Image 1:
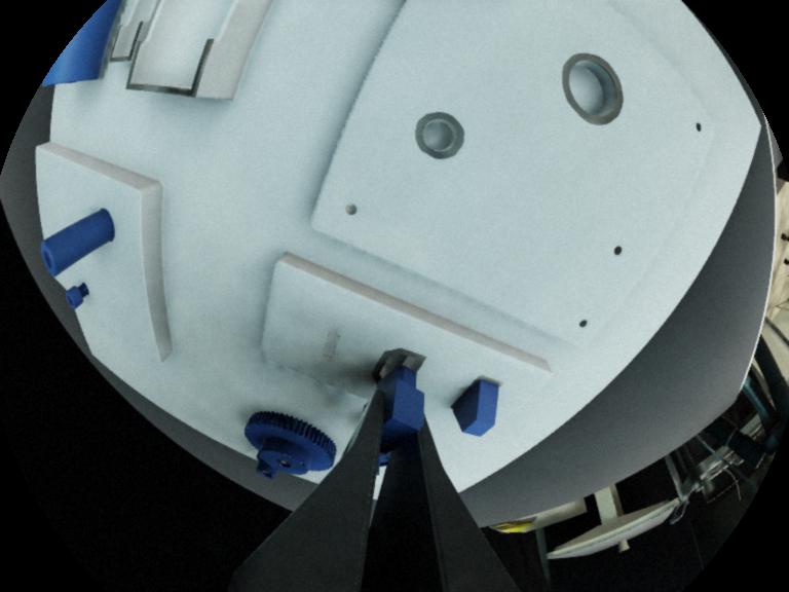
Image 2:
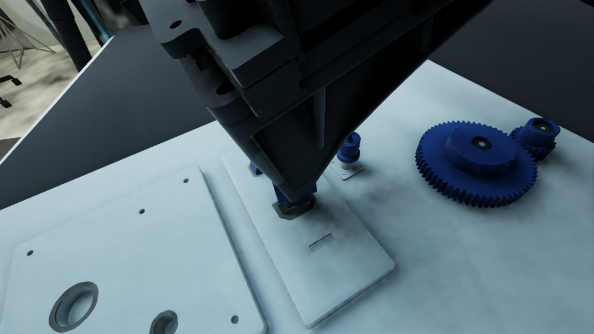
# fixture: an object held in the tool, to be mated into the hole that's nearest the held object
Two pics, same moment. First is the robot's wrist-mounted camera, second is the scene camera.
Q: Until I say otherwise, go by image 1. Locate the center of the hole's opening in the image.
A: (395, 370)
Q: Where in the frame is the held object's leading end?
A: (395, 379)
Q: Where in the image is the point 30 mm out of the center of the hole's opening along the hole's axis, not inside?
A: (387, 436)
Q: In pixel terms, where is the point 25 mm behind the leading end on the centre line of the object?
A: (388, 433)
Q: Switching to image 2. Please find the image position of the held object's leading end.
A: (297, 198)
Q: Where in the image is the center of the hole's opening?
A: (295, 204)
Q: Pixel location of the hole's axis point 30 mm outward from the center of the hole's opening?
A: (289, 172)
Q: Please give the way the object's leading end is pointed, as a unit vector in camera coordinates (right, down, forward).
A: [0.11, 0.62, 0.78]
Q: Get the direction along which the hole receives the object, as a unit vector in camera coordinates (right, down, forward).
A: [0.10, 0.63, 0.77]
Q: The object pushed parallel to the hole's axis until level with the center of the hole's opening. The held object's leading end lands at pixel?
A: (297, 201)
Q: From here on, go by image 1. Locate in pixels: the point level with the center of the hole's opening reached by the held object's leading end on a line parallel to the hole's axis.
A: (396, 373)
